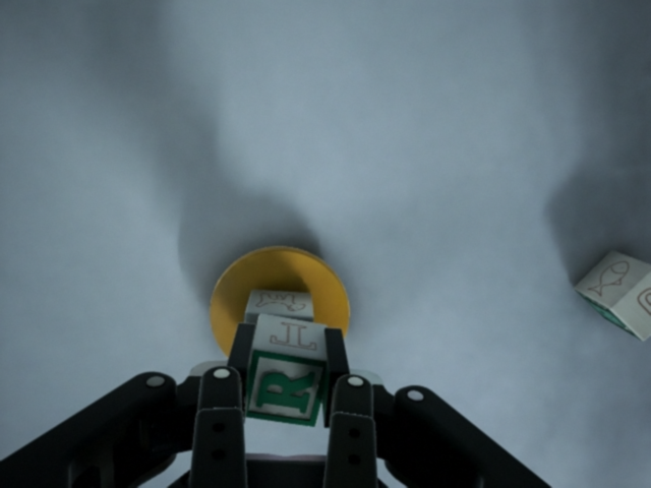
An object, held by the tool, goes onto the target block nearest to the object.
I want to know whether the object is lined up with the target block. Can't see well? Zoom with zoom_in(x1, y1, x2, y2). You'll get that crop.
zoom_in(210, 270, 370, 430)
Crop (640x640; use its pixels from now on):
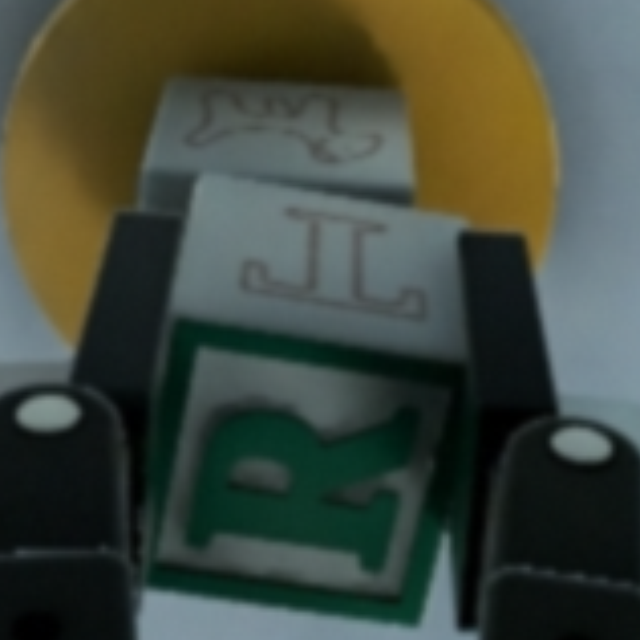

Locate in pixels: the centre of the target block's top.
(270, 305)

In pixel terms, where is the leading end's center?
(310, 313)

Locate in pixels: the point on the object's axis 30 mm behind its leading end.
(301, 477)

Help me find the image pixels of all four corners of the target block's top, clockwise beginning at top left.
(138, 170), (418, 187), (395, 434), (125, 421)

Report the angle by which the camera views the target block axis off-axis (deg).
27.9°

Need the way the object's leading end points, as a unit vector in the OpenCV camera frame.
[-0.06, -0.28, 0.96]

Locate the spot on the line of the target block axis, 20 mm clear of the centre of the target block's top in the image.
(261, 402)

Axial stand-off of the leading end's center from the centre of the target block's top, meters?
0.0006 m

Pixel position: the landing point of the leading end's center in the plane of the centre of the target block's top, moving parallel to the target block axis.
(310, 311)

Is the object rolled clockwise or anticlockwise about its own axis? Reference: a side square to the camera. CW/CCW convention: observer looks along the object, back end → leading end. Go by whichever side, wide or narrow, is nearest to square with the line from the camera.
Clockwise

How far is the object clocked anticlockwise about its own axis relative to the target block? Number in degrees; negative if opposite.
-7.0

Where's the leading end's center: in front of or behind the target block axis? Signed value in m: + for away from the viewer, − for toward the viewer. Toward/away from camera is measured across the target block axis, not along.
0.0004

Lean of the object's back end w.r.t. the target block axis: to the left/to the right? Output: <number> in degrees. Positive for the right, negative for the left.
-0.1

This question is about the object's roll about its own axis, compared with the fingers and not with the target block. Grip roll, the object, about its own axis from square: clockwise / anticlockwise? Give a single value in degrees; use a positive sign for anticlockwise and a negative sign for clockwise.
-6.9

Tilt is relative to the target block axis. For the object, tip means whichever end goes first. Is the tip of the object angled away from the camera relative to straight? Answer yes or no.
no

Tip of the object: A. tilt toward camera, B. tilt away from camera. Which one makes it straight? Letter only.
B
